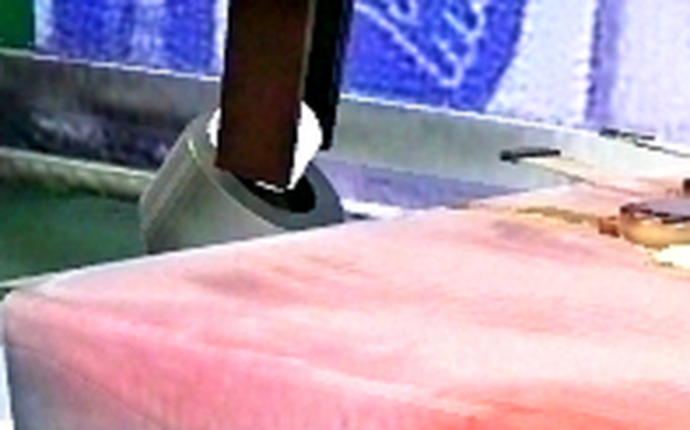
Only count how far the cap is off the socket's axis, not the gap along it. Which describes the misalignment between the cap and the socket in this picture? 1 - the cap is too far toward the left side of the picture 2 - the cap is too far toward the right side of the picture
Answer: 1

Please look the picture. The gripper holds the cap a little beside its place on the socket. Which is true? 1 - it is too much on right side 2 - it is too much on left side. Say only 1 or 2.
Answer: 2
